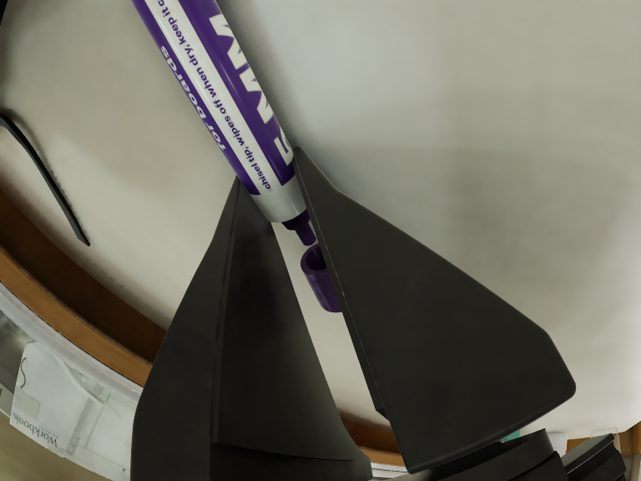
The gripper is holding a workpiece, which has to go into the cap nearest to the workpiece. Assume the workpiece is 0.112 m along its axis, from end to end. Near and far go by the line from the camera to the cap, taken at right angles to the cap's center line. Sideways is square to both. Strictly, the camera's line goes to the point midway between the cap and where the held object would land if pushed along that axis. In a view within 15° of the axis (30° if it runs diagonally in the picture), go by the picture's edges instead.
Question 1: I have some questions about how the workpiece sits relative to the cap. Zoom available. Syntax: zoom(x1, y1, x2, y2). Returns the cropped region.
zoom(250, 170, 370, 290)
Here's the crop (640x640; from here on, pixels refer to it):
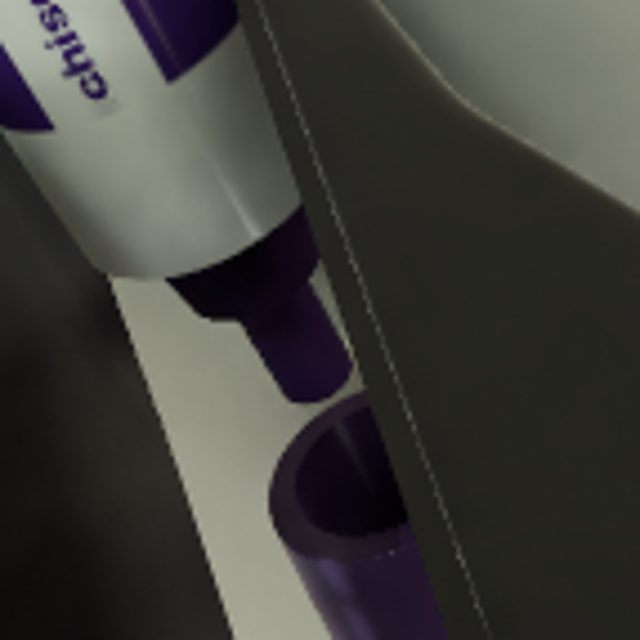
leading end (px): (328, 394)
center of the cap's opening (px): (374, 466)
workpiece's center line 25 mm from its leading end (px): (158, 100)
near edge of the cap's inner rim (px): (405, 522)
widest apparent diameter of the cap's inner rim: 172 px
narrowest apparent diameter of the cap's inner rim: 120 px
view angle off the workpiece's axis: 47 degrees
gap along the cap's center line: 4.6 mm
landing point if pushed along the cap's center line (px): (353, 439)
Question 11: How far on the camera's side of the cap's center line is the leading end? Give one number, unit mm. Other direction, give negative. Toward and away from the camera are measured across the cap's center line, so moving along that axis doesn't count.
-3.2
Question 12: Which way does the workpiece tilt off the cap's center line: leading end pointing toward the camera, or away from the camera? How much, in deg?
away, 1 degree
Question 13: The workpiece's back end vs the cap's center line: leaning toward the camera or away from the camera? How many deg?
toward, 1 degree
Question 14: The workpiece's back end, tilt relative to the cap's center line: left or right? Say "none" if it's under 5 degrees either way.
none
